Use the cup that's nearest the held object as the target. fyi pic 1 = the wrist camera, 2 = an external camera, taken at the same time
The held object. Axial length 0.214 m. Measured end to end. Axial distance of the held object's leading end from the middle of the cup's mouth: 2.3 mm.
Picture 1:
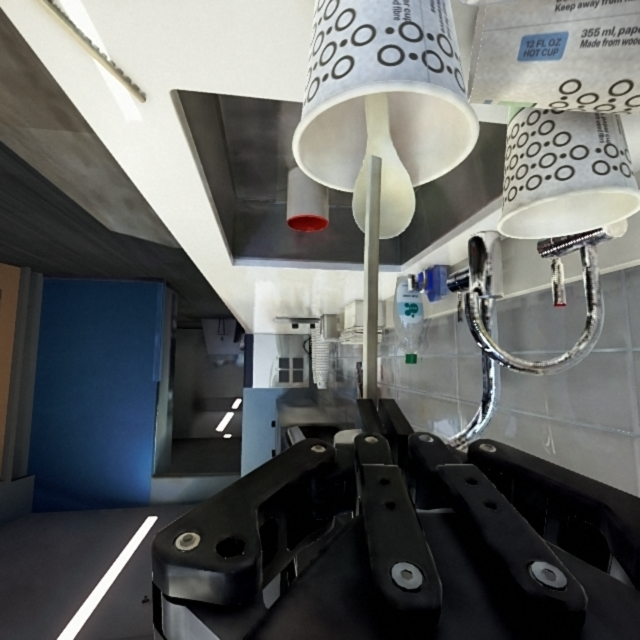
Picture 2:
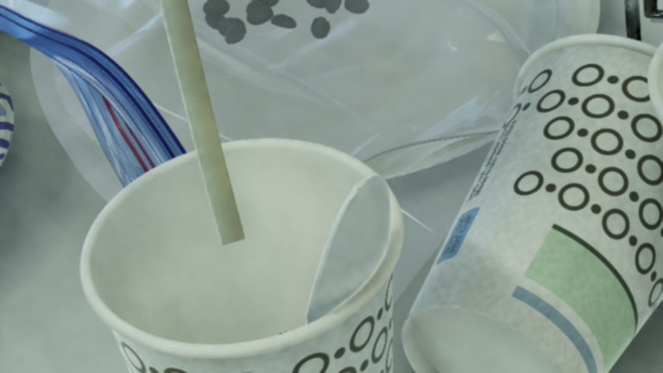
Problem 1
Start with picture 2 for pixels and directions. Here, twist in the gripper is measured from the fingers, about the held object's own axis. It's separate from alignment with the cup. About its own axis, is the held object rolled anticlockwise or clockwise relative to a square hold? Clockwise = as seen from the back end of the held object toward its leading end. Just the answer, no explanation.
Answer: Clockwise
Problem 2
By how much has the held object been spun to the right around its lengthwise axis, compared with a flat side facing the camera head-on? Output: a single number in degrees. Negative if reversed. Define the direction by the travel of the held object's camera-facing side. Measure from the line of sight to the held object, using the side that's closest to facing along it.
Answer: 7
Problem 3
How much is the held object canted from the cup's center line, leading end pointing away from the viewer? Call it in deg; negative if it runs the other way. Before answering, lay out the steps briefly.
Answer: If it were straight, the held object would be seen about 51° from end-on
It's seen about 50° from end-on
Its back end leans 51 - 50 = 1° toward the viewer, so its leading end points away from the viewer
Answer: 1
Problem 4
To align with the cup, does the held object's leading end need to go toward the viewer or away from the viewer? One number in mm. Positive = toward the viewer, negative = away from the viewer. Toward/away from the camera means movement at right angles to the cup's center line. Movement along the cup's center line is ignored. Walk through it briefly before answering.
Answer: Picture 2: leading end at (232, 238), cup at (239, 237)
Picture 1: leading end at (374, 157), cup at (381, 152)
Let g be the gap along the axis, d the offset away from picture 2's camera, and s the offset to the right in picture 2
s ≈ -2.1 mm
In picture 2 it looks 0.1 mm out along the axis: 0.77 g + 0.63 d = 0.1
In picture 1 it looks 2.1 mm out along the axis: 0.86 g - 0.35 d + 0.37 s = 2.1
Solving: g = 2.3 mm, d = -2.6 mm
Answer: -2.6
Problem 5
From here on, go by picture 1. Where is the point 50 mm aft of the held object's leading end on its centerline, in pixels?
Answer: (374, 255)
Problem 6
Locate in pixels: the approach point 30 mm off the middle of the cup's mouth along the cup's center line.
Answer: (382, 210)
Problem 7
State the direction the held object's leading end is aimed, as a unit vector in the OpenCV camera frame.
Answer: [0.02, -1.00, 0.10]
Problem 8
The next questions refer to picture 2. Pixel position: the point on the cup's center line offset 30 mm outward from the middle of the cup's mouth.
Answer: (222, 150)
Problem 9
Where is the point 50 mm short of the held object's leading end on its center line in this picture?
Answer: (200, 91)
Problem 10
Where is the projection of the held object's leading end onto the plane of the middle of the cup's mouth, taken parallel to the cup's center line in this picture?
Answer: (233, 245)
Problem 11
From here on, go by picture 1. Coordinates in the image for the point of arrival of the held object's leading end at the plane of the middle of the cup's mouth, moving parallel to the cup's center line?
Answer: (374, 153)
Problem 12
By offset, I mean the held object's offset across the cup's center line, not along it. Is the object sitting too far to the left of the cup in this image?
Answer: Yes
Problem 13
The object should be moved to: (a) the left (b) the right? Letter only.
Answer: b
